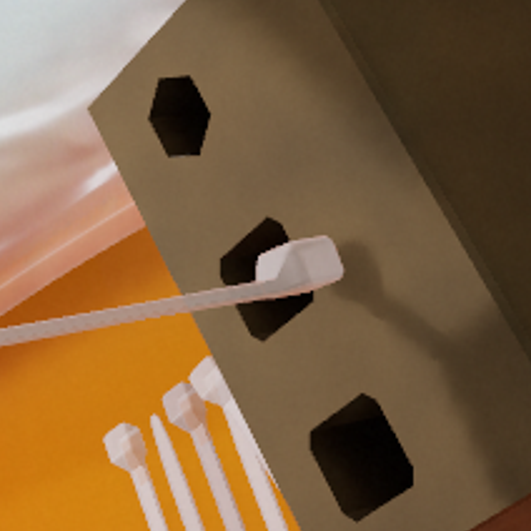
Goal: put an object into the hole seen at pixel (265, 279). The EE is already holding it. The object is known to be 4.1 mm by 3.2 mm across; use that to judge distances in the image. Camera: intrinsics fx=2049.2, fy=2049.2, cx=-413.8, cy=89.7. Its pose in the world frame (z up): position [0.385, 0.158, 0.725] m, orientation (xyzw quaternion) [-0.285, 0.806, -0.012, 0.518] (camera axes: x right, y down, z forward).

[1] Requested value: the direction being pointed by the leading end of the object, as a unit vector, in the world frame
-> [0.14, -0.39, -0.91]
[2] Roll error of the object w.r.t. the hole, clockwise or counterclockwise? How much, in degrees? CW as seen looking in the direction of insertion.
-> Clockwise, 13 deg
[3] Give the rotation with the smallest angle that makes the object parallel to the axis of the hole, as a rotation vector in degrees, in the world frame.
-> [0, 0, 0]
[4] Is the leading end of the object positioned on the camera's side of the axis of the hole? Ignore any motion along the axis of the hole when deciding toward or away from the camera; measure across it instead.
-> Yes
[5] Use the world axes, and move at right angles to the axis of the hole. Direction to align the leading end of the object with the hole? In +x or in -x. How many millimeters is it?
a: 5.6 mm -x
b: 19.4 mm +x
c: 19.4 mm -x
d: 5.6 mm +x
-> d
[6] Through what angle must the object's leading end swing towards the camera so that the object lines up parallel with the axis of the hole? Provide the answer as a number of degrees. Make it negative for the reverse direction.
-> 0
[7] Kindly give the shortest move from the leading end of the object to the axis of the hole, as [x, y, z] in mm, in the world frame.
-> [5.6, 4.9, -1.3]
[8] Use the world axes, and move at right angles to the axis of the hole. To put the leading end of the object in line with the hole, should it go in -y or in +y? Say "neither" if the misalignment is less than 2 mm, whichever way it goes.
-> +y
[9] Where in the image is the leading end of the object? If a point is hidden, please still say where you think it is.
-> (323, 262)
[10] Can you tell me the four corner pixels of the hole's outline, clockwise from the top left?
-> (213, 264), (274, 210), (320, 295), (256, 347)
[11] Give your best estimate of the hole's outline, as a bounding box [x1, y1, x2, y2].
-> [213, 210, 320, 347]
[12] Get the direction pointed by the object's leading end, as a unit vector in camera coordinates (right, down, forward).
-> [0.90, -0.10, 0.43]
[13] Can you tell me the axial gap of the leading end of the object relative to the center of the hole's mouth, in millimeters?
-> 1.5 mm
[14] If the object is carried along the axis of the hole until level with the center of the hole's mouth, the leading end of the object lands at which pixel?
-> (338, 260)
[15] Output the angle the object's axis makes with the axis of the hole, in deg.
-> 1 deg
